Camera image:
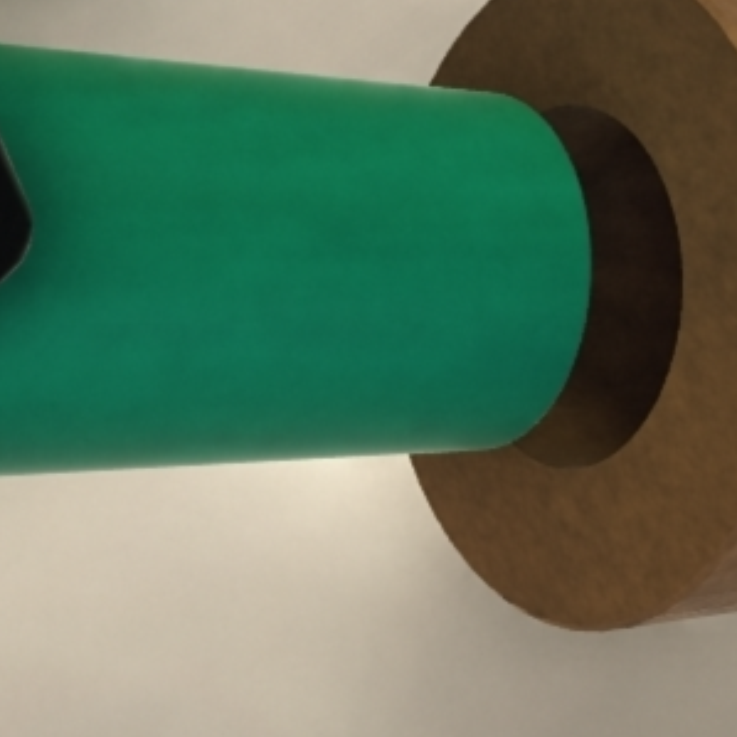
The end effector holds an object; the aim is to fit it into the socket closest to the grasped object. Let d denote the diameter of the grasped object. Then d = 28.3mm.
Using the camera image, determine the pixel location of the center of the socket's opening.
[563, 285]
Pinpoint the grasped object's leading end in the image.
[483, 270]
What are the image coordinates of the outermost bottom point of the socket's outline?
[559, 468]
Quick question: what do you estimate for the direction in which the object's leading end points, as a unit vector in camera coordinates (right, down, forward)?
[0.74, 0.06, 0.67]
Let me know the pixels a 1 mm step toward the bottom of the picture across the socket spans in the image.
12.5
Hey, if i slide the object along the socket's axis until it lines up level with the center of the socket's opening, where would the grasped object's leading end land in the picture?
[540, 271]
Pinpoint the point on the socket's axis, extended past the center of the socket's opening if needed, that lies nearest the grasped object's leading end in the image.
[506, 284]
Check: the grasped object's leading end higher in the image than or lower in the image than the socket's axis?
higher
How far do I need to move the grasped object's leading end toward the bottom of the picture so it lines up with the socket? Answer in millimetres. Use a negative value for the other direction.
1.1
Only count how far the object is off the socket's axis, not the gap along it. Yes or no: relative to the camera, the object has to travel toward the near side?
Yes
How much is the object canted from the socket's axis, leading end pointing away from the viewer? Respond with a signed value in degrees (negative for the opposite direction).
0
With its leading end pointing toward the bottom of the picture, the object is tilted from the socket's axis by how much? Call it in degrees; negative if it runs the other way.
0
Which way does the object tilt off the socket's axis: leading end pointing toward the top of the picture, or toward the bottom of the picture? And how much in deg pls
0 degrees
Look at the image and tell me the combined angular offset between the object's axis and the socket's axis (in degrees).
0
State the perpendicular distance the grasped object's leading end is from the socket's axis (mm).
3.3
